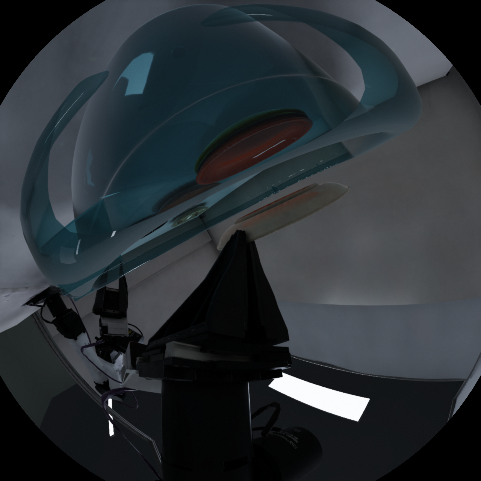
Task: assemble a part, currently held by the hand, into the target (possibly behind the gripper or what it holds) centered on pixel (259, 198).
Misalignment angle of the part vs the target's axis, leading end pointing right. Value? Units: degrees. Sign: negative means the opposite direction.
+0.9
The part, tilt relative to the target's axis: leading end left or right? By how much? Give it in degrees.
0.9° right
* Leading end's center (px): x=275, y=201
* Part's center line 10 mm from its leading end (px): x=279, y=210
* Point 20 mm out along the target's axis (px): x=267, y=215
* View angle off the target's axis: 88.7°
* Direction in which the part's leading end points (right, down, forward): [-0.44, -0.89, -0.12]
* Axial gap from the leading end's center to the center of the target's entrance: 9.7 mm
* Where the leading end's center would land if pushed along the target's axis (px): x=271, y=192
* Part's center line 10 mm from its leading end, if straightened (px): x=279, y=209
